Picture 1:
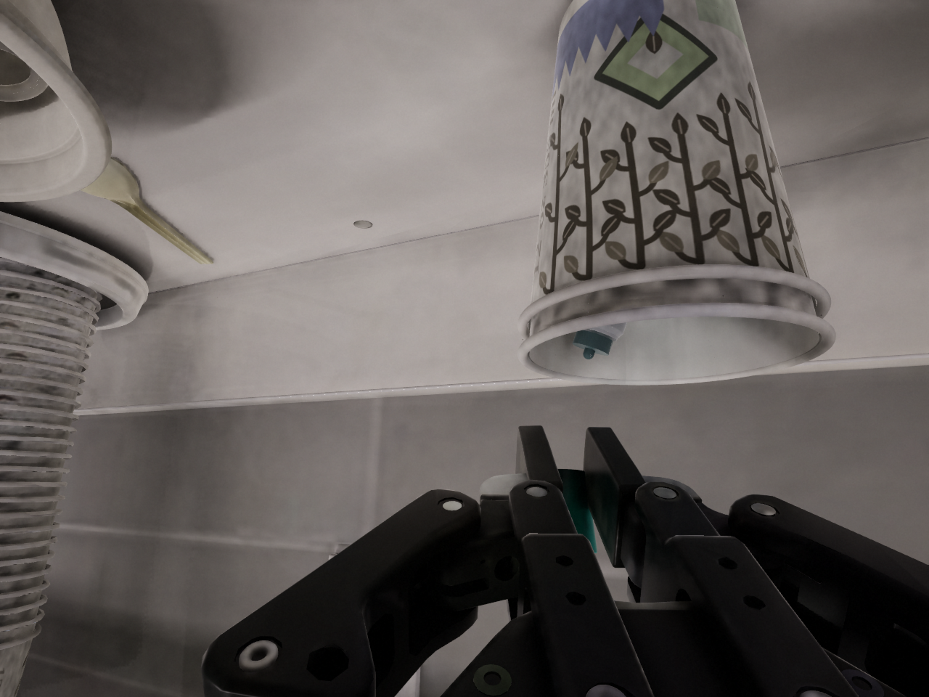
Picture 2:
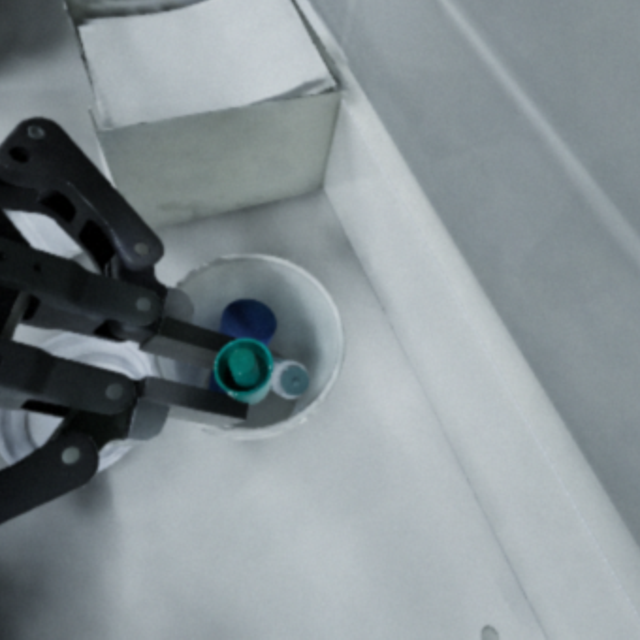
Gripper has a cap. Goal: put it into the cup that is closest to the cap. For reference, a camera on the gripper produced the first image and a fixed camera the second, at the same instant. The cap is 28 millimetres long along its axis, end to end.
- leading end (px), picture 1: [561, 472]
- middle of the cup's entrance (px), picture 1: [663, 358]
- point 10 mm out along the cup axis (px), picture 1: [665, 390]
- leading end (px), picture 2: [249, 383]
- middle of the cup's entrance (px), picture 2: [250, 335]
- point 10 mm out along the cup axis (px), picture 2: [250, 327]
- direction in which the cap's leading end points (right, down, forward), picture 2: [-0.08, 0.49, 0.87]
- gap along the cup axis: 35.1 mm
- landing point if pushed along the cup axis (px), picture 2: [250, 404]
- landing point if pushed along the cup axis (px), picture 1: [559, 358]
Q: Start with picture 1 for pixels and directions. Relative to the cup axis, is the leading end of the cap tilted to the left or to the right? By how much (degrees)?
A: left, 1°
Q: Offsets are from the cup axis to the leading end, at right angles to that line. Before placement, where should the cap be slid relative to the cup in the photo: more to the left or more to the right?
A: It should be slid more to the right.
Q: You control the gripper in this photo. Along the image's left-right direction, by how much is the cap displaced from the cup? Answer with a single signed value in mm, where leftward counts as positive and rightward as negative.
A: +31.3 mm
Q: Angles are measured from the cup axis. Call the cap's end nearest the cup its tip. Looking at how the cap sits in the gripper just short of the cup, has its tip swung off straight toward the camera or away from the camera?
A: Its tip has swung 5° away from the camera.
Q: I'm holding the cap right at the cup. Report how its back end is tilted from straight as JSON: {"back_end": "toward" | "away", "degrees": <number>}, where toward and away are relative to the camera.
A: {"back_end": "toward", "degrees": 5}
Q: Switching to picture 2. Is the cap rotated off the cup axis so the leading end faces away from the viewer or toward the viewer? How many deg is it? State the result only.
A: toward, 1°
